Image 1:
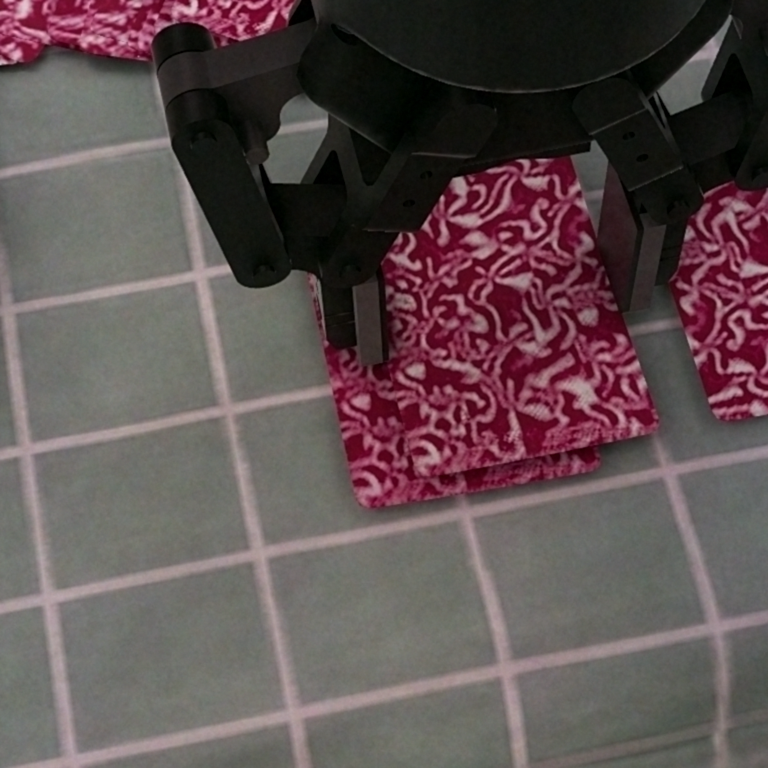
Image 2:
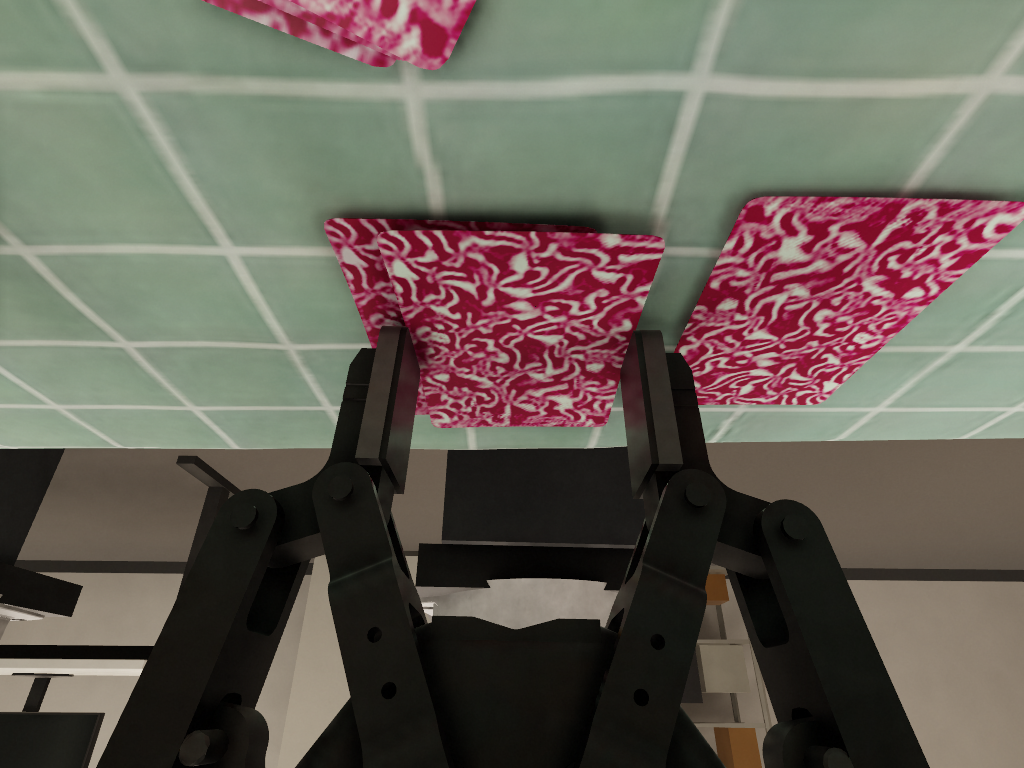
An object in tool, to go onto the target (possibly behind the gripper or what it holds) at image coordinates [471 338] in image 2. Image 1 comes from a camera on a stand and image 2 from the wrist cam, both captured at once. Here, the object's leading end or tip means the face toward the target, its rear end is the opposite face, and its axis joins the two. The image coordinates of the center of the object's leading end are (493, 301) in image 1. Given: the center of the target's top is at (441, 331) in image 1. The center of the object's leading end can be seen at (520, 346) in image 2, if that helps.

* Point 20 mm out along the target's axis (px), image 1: (444, 286)
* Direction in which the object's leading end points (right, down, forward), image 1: [0.01, 0.49, 0.87]
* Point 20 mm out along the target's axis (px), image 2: (468, 404)
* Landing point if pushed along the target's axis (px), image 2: (520, 332)
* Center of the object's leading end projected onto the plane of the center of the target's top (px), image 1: (492, 311)
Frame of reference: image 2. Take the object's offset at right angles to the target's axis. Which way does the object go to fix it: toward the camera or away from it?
Away from the camera, 3.3 mm.
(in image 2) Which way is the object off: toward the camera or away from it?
Toward the camera, 3.3 mm.
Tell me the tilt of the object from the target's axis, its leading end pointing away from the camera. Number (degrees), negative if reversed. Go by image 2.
0.3
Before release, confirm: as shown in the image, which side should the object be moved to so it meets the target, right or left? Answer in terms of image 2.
Left
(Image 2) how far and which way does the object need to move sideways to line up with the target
13.0 mm left
